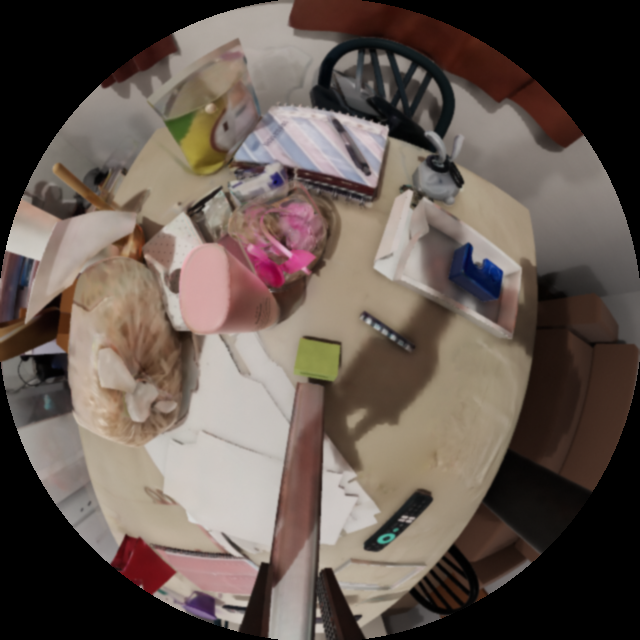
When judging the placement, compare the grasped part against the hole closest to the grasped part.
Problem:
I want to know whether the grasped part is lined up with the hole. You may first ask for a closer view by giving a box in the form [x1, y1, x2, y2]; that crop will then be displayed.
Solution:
[250, 360, 370, 480]
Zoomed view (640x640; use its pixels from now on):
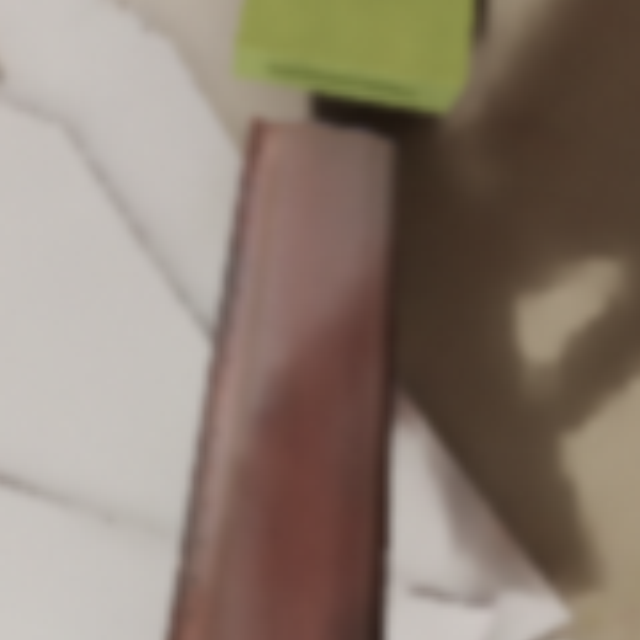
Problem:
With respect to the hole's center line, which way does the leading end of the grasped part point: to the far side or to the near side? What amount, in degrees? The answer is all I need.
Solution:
27° to the far side
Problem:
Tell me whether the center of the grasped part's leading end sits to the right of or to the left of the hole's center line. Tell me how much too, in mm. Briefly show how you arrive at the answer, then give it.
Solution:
Leading end at (326, 129), hole at (346, 81)
Gap along the axis ≈ 10.5 mm
Pushed straight in, it lands at (333, 82)
Its miss has a component of 12.5 px left
Scale that way ≈ 4.88 px/mm
Offset = 12.5 / 4.88 = 2.6 mm
So: 2.6 mm left
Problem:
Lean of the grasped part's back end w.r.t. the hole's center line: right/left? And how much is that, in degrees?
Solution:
2° right
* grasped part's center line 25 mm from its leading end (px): (317, 221)
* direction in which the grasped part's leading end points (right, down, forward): [0.04, -0.47, 0.88]
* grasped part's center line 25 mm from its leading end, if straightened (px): (308, 247)
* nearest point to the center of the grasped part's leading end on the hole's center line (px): (339, 128)
